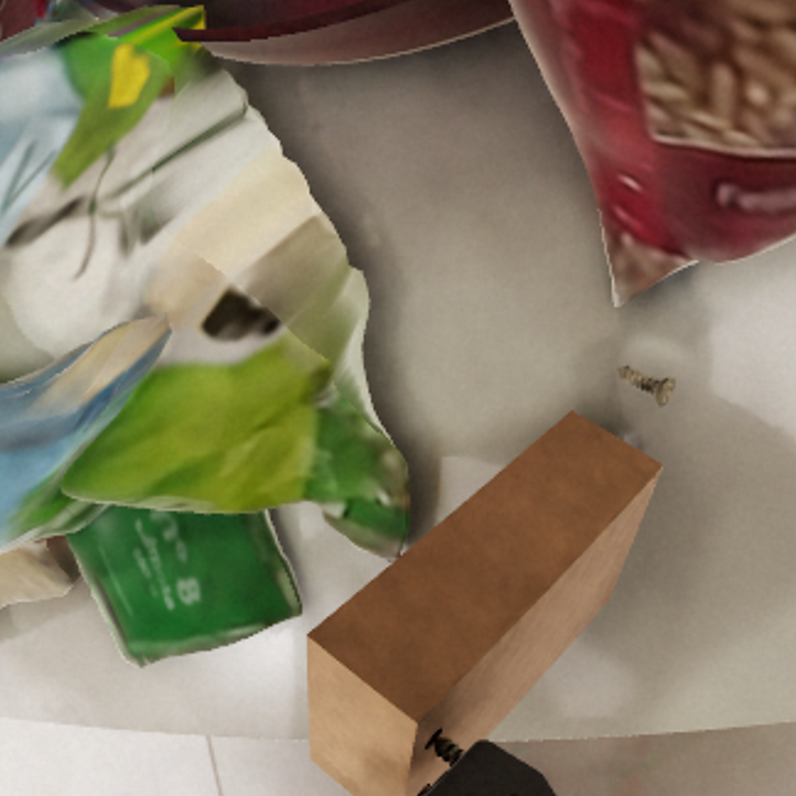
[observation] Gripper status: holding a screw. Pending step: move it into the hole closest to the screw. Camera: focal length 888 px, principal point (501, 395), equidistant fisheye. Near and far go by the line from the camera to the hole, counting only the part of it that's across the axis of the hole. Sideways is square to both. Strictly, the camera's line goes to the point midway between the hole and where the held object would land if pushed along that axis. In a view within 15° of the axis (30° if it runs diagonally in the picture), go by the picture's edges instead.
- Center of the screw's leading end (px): (435, 740)
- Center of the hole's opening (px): (433, 738)
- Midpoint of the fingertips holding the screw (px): (492, 775)
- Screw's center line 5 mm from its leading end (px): (457, 757)
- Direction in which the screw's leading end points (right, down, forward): [-0.78, -0.50, 0.38]
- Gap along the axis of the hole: 0.0 cm
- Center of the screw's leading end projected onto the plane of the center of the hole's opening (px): (435, 740)
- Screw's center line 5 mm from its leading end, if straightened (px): (457, 757)

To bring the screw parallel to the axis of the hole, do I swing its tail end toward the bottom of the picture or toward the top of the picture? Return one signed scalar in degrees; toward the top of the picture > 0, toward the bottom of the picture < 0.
1.3
